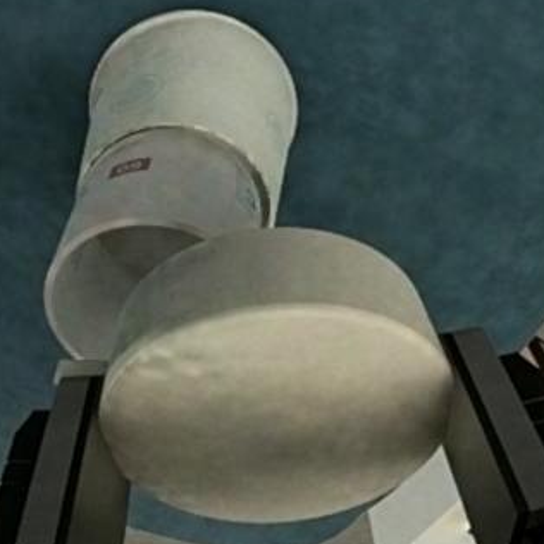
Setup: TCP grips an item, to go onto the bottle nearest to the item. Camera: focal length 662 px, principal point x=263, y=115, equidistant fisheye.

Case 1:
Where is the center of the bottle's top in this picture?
x=153, y=313
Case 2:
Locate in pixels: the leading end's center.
x=272, y=351
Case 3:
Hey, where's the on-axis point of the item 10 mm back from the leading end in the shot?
x=276, y=395
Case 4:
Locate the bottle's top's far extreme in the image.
x=153, y=391
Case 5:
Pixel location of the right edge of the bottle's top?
x=266, y=320
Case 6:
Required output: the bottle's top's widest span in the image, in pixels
225
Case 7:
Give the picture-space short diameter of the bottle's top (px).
171
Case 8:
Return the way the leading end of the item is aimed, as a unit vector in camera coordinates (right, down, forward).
[-0.06, -0.43, 0.90]
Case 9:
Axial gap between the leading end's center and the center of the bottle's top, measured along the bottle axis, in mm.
27 mm
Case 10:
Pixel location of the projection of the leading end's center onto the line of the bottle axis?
x=139, y=402
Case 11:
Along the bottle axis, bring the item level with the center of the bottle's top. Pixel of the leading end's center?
x=265, y=263
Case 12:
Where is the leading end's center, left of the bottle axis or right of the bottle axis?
right
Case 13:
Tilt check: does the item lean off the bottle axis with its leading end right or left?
left
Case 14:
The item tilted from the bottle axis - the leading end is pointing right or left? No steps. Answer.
left
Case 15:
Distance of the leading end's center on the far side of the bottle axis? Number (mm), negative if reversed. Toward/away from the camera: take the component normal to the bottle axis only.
-15
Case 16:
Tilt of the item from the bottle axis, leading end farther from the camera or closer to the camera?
closer
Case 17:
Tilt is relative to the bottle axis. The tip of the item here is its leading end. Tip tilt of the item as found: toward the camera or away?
As found, the tip is tilted 4° toward the camera.
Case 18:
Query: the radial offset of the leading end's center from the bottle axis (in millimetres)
27
